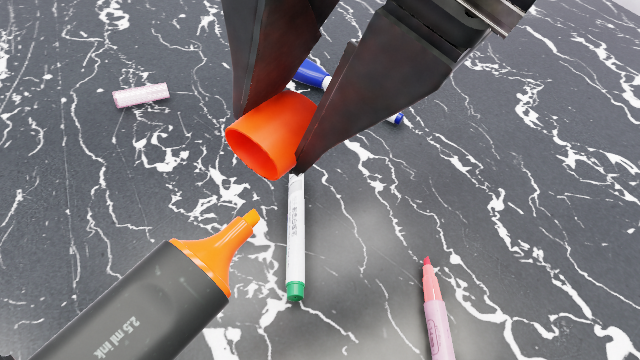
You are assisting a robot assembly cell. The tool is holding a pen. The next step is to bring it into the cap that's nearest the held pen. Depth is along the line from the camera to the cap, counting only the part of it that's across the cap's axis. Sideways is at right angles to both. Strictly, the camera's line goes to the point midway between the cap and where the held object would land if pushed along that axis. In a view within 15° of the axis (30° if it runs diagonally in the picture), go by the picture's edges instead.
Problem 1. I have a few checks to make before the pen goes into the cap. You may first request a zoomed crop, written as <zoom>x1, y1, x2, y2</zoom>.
<zoom>160, 90, 370, 300</zoom>
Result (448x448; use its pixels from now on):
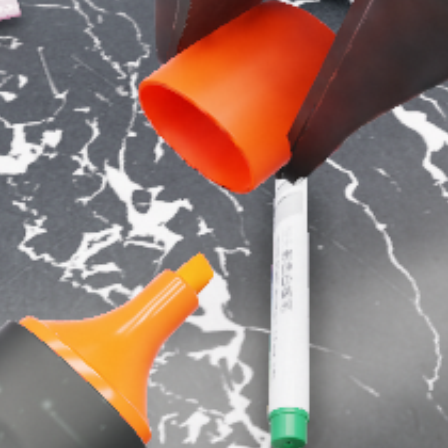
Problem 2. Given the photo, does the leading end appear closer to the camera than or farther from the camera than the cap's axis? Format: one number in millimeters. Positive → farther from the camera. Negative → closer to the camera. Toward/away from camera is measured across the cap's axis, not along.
-3.0
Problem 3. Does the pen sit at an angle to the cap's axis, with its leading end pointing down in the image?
no
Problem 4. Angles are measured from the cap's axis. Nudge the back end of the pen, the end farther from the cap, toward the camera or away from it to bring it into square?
Toward the camera
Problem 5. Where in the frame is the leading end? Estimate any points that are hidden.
[209, 261]
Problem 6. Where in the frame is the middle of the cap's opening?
[195, 137]
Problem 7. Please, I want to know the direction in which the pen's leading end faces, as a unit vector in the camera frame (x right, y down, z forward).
[0.61, -0.61, 0.50]
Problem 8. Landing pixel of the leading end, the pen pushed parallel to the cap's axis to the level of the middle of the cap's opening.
[267, 208]
